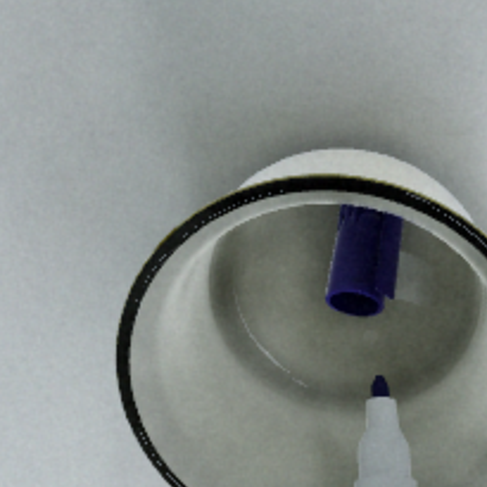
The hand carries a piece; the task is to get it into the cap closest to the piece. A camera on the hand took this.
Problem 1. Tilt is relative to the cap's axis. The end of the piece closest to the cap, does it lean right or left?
It leans left.
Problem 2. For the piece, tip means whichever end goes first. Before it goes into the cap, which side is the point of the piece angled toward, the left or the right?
It's angled toward the left.
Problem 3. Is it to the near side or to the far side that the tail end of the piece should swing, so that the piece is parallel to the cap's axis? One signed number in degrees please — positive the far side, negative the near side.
+2.7
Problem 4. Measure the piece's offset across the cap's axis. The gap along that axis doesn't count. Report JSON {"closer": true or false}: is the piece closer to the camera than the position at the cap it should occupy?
{"closer": true}
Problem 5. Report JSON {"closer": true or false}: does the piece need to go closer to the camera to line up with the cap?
{"closer": false}
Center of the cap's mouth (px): (354,304)
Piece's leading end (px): (379,375)
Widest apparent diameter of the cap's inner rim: 51 px
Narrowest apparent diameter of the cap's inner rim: 22 px
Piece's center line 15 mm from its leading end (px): (382,430)
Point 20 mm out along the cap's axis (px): (343,370)
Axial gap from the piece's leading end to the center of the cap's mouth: 21.9 mm
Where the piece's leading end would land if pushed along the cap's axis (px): (390,300)
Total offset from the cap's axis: 10.5 mm
